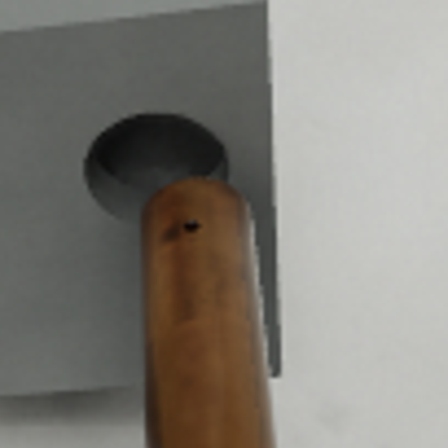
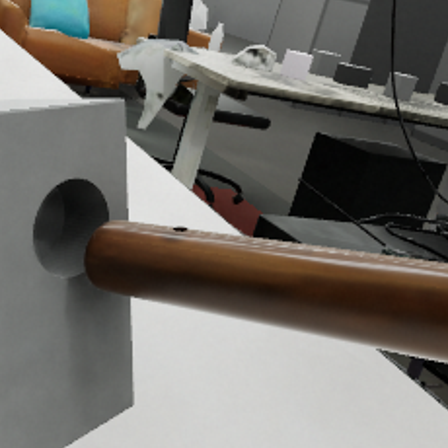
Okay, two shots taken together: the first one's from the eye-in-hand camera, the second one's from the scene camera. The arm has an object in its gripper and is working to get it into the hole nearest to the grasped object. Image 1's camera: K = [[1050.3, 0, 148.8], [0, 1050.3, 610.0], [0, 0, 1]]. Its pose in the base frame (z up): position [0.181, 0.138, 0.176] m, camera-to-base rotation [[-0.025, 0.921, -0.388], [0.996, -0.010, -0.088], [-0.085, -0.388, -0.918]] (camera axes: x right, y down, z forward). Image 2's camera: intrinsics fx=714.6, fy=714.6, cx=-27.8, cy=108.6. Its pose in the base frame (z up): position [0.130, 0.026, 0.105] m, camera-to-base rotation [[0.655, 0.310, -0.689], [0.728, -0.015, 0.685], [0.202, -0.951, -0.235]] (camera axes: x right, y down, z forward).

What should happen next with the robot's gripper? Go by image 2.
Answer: Swing the object's rear end 3° toward the viewer, pivoting on its leading end. Move the object 3.6 mm toward the top of the picture and 6.5 mm toward the viewer. Then slide it straight in.

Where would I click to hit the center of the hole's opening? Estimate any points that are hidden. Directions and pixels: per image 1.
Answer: (156, 172)

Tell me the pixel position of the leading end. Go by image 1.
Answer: (194, 211)

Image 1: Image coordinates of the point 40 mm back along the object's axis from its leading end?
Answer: (206, 376)

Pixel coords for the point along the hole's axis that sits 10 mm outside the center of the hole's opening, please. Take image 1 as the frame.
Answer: (153, 207)

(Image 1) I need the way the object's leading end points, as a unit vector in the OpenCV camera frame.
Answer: [-0.01, -0.76, 0.65]

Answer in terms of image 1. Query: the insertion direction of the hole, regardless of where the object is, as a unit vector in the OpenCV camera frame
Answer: [0.05, -0.76, 0.64]

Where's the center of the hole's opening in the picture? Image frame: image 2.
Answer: (73, 227)

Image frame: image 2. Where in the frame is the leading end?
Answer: (102, 253)

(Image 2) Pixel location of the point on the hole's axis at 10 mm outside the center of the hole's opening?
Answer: (120, 235)

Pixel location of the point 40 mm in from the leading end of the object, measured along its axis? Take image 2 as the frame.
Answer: (341, 295)

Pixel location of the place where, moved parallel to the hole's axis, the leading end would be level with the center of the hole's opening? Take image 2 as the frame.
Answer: (92, 251)

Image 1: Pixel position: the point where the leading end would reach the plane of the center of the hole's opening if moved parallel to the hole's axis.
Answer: (194, 203)

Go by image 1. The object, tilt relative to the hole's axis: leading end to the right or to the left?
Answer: Left

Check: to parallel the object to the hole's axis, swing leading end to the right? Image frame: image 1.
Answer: Yes

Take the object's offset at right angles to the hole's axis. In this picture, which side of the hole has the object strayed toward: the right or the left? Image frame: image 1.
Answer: It has strayed toward the right.

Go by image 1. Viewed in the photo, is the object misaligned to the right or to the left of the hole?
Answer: Right

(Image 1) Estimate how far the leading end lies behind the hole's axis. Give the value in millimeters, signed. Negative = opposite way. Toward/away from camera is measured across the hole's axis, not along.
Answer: 4.4
